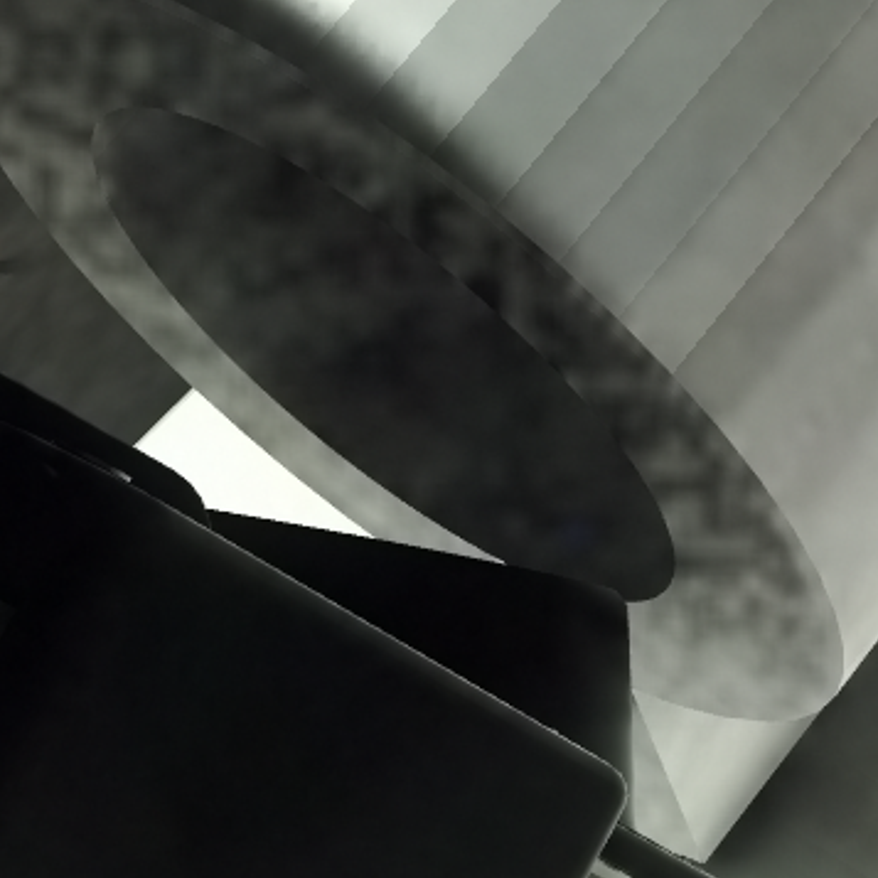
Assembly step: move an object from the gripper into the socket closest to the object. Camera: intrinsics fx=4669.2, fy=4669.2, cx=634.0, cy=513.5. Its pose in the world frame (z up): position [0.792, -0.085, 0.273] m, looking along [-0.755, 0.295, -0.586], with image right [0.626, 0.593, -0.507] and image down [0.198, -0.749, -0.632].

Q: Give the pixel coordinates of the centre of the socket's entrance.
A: (379, 361)

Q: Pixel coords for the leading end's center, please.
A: (332, 539)

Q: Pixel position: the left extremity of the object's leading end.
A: (31, 484)

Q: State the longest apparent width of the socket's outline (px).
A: 734 px

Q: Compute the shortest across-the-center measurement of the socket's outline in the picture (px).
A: 210 px

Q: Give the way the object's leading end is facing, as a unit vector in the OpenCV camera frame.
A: [0.18, -0.98, 0.05]

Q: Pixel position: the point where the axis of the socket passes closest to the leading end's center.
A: (274, 488)

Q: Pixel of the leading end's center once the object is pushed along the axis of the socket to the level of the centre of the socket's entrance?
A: (436, 412)

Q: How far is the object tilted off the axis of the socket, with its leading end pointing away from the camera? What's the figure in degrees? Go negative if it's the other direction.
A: -12

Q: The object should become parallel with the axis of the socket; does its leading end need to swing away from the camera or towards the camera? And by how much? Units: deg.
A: away, 12 deg

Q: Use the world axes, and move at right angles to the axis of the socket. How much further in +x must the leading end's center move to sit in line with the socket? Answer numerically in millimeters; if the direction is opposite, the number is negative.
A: -2.6

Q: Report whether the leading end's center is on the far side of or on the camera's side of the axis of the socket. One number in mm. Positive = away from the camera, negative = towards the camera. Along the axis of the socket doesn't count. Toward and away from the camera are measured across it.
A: +0.9

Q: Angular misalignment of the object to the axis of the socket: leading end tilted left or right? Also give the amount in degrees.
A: left, 29 deg

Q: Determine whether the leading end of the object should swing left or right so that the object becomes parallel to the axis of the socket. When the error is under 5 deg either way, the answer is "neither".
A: right

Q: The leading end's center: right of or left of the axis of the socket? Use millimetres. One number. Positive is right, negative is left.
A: +6.0

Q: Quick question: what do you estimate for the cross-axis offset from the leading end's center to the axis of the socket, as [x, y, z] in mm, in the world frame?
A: [-2.6, 0.0, 5.4]

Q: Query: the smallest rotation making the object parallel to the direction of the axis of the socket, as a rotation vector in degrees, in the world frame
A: [-30, 0, -7]
